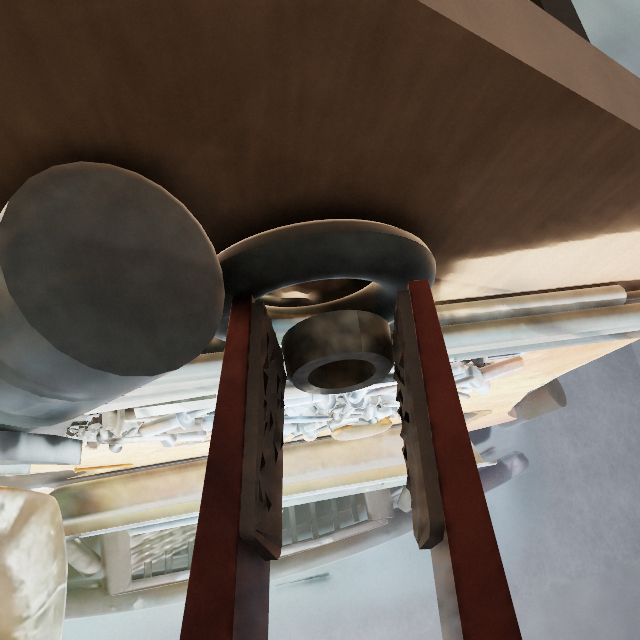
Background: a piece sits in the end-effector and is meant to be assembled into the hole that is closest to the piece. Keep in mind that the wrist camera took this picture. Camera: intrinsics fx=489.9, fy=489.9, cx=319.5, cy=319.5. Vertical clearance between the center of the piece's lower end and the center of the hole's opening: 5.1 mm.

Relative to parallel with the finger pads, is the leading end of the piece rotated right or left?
left
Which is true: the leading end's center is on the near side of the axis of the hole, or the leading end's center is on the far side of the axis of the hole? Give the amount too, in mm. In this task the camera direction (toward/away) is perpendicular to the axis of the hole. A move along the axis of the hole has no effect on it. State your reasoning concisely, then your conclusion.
Leading end at (335, 338), hole at (316, 315)
Gap along the axis ≈ 5.1 mm
Pushed straight in, it lands at (331, 316)
Its miss has a component of 3.6 px to the far side
Scale that way ≈ 1.59 px/mm
Offset = 3.6 / 1.59 = 2.3 mm
Answer: far side, 2.3 mm
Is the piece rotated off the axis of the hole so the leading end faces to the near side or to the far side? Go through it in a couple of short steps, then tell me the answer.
Leading end at (335, 338)
10 mm back along its center line: (343, 382)
If it were straight, that would be at (344, 385)
The difference has a component of 1.9 px to the near side
At about 0.99 px/mm, that's 1.9 / 0.99 = 1.9 mm
Its rear end leans asin(1.9 / 10) = 11° that way, so its leading end points to the far side
Answer: far side
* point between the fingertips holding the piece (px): (334, 326)
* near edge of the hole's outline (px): (310, 284)
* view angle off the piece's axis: 62 deg
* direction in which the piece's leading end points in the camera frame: [-0.13, -0.86, 0.50]
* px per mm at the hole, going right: 4.8
